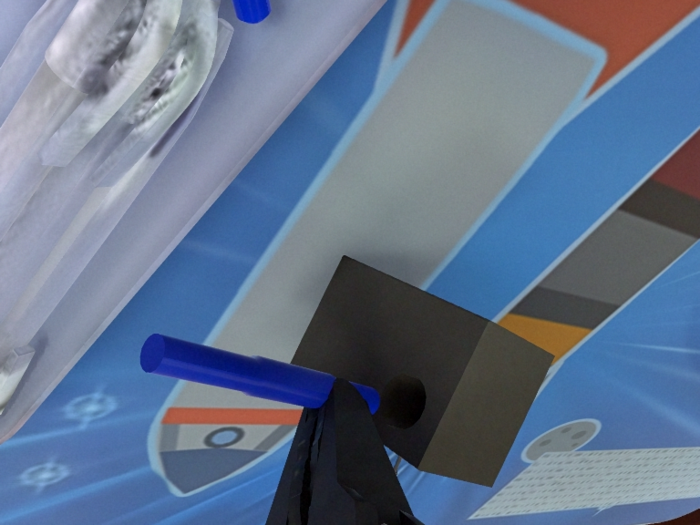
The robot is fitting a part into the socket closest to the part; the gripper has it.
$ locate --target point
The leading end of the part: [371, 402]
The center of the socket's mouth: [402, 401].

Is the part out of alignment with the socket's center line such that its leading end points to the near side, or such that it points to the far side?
Far side
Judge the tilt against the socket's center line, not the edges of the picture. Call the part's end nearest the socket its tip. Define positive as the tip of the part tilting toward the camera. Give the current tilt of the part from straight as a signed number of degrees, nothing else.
-2.8
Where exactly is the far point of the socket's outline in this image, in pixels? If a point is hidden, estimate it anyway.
[381, 394]
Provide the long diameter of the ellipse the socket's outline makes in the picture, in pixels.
57 px
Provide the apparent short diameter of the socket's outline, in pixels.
44 px
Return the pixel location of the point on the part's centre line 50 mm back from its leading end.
[183, 359]
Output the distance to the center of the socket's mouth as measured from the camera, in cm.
16.2 cm
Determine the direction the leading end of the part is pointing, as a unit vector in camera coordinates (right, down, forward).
[0.63, 0.28, 0.73]
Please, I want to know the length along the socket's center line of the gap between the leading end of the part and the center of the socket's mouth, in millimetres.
10.3 mm
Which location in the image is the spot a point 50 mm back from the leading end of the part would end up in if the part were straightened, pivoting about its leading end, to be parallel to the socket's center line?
[180, 340]
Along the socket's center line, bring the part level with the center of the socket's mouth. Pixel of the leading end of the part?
[400, 411]
